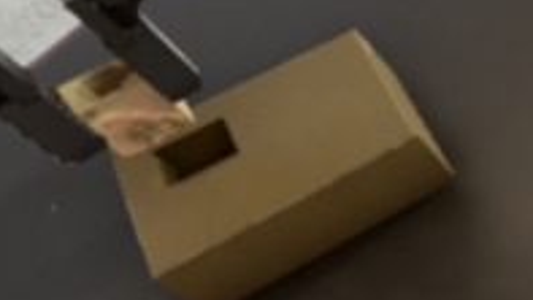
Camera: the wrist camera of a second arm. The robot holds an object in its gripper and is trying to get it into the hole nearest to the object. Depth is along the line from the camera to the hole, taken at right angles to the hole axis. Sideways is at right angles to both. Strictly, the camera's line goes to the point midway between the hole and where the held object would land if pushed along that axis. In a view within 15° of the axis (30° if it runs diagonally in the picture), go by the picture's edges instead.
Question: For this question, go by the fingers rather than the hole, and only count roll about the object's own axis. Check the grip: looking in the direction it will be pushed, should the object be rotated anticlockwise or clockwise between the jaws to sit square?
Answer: It should be rotated anticlockwise between the jaws.
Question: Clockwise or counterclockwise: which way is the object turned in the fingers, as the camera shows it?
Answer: clockwise
